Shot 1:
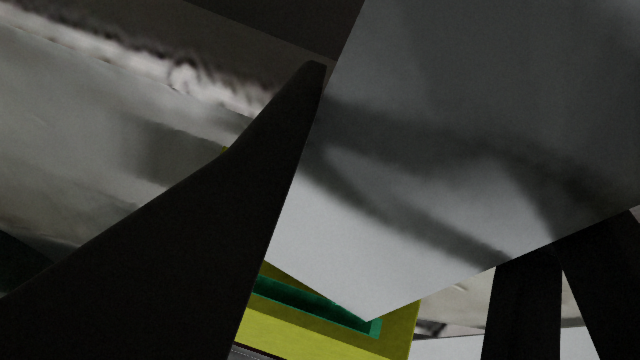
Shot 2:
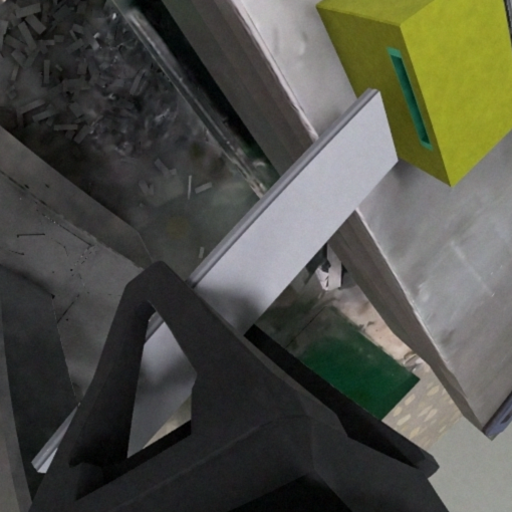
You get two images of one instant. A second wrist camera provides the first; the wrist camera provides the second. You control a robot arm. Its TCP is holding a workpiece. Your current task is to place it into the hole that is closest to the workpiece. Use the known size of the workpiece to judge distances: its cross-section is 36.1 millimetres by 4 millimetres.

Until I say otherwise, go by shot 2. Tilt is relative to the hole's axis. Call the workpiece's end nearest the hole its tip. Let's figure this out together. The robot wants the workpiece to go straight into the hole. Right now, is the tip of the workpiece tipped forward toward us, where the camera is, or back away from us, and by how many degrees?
Back away from us, 3 degrees.
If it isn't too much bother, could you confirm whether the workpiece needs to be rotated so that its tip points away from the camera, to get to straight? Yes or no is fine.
No
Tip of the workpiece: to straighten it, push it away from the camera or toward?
Toward
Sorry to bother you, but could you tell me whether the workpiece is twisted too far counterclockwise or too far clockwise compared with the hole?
Clockwise
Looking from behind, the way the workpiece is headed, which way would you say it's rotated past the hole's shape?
Clockwise.
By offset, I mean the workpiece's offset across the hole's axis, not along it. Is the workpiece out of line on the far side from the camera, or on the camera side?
On the far side from the camera, 4.3 mm.
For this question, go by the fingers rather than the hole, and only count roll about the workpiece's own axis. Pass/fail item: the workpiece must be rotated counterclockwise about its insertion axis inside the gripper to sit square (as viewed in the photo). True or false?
True
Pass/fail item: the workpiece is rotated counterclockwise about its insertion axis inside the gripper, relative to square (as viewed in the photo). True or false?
False
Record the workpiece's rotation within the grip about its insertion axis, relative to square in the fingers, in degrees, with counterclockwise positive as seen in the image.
-14°
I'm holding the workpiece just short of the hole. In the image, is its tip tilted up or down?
Up
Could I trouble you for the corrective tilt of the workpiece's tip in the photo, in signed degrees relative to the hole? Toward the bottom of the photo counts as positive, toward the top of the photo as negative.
+6°
